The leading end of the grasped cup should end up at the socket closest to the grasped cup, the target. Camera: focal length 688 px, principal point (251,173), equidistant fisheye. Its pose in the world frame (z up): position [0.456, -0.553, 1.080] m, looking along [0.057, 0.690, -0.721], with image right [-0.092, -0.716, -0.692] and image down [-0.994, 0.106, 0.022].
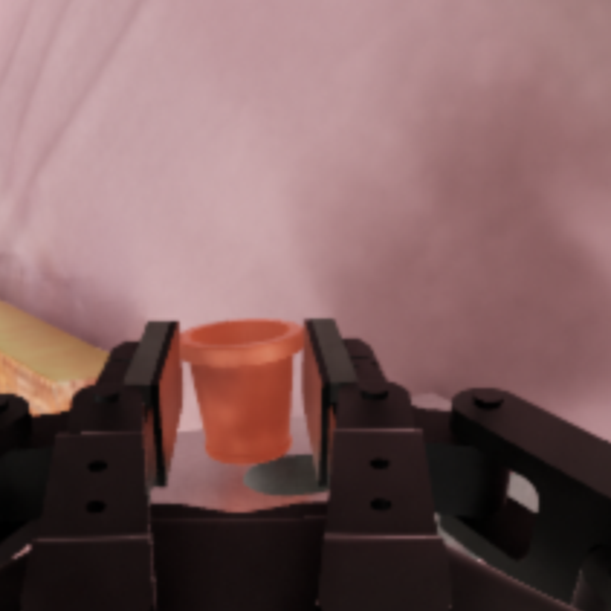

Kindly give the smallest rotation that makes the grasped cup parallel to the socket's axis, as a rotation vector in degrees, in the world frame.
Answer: [0, 2, 3]

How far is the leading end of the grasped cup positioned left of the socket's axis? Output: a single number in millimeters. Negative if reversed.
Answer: +12

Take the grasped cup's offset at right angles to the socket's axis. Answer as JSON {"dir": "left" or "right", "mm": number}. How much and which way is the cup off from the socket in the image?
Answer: {"dir": "left", "mm": 12}

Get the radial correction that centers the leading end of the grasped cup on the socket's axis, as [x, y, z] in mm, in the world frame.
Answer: [0.0, -11.4, -4.8]

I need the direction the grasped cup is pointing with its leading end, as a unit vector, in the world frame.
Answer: [-1.00, 0.05, -0.03]

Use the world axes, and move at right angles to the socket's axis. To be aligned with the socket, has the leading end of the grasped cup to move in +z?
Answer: no
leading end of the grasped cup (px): (248,448)
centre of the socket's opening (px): (299,473)
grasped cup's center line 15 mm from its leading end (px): (244,390)
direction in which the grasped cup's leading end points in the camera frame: [0.07, 1.00, 0.00]
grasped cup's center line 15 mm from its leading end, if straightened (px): (243,389)
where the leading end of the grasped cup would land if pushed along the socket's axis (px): (251,471)
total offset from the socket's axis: 12 mm
